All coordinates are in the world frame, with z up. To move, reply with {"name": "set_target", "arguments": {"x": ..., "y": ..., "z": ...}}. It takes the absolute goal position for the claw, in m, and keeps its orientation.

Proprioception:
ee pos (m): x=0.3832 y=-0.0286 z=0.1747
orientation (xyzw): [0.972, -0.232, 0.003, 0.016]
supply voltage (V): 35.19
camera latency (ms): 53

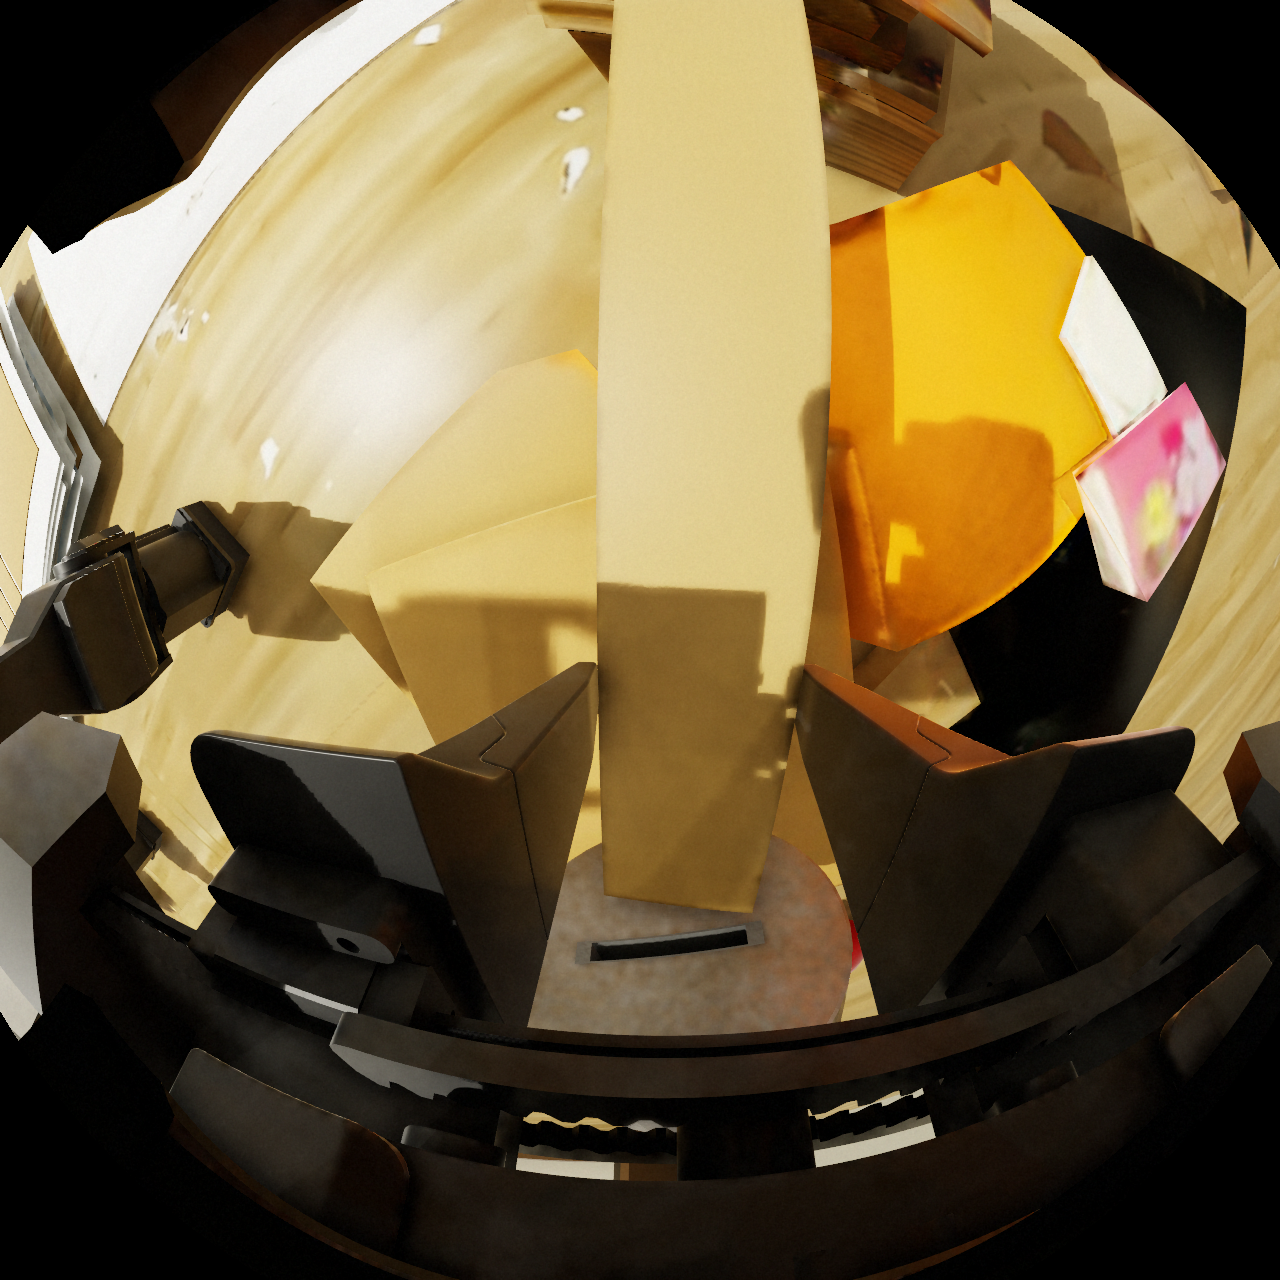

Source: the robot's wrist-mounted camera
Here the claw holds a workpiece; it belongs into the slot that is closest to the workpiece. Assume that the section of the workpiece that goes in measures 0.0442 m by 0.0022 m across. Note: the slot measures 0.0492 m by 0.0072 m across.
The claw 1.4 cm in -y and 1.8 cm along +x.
{"name": "set_target", "arguments": {"x": 0.4012, "y": -0.0426, "z": 0.1747}}
